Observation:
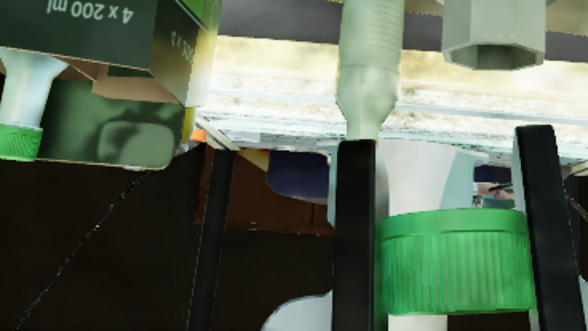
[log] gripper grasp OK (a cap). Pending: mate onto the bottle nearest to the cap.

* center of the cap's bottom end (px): (452, 218)
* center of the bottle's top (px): (492, 57)
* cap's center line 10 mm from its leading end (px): (456, 277)
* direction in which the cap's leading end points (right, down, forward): [-0.04, -0.93, 0.37]
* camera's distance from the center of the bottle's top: 13.4 cm
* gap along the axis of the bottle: 31.6 mm
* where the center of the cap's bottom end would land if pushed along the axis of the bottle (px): (459, 50)
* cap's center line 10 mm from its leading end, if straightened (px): (449, 277)
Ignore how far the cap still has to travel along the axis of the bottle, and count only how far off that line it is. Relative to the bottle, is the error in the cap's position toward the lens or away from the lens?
Toward the lens
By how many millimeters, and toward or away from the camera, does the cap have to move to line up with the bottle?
4.2 mm away from the camera.
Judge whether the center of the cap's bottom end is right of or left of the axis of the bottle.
left
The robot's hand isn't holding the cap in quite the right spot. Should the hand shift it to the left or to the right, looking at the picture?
It should shift it to the right.
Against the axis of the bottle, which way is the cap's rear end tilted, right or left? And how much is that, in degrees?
7° right
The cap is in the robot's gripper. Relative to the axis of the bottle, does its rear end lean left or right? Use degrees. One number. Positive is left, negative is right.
-7
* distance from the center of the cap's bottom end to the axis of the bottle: 7.8 mm
